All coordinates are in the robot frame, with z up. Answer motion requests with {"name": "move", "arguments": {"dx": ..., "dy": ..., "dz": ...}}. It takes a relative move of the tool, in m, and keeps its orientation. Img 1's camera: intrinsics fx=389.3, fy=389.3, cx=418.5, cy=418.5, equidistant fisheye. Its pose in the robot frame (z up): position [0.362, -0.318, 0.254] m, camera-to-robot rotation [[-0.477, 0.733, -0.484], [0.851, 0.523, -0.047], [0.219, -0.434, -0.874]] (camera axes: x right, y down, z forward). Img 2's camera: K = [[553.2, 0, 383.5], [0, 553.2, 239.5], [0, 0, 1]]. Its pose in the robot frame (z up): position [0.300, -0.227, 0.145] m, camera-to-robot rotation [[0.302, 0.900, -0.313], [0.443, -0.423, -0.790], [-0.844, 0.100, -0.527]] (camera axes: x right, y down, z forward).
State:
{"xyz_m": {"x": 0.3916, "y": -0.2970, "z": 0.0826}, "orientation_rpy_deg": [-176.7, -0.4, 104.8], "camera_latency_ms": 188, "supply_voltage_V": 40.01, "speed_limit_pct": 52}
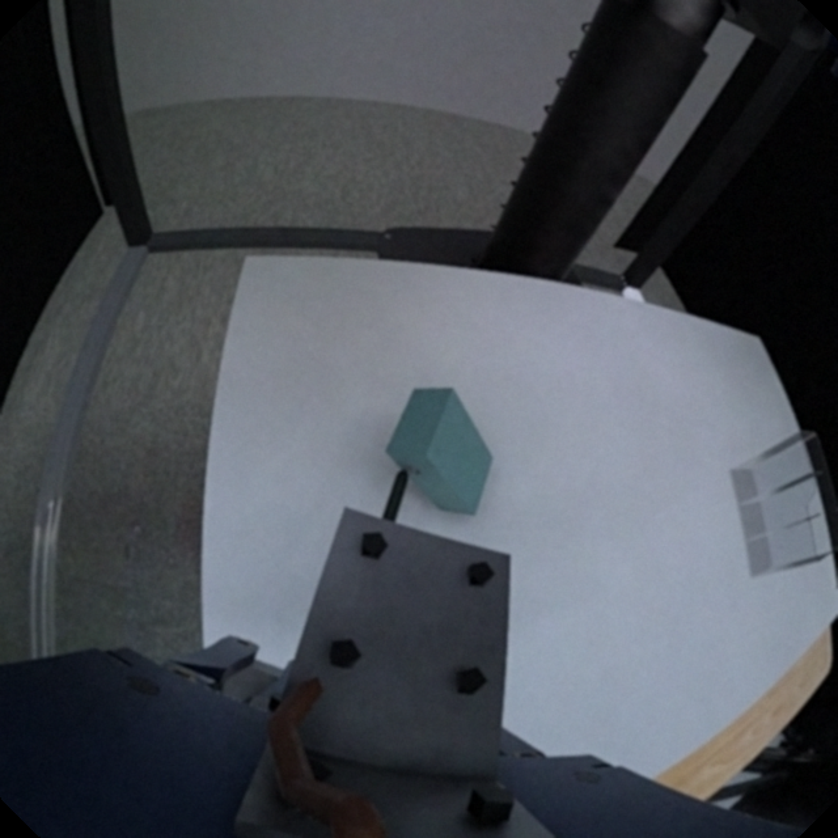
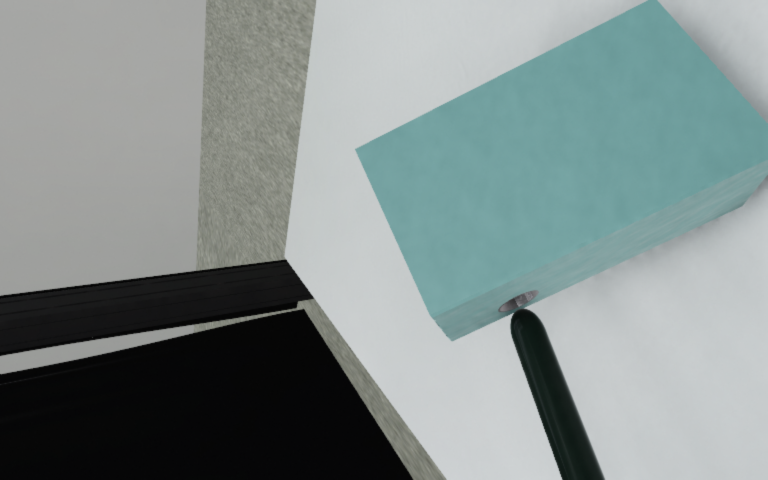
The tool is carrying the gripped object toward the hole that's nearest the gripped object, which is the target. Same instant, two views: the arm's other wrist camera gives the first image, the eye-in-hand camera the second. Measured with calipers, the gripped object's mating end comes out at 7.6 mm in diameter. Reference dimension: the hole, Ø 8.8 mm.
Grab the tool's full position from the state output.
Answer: {"x": 0.3916, "y": -0.2970, "z": 0.0826}
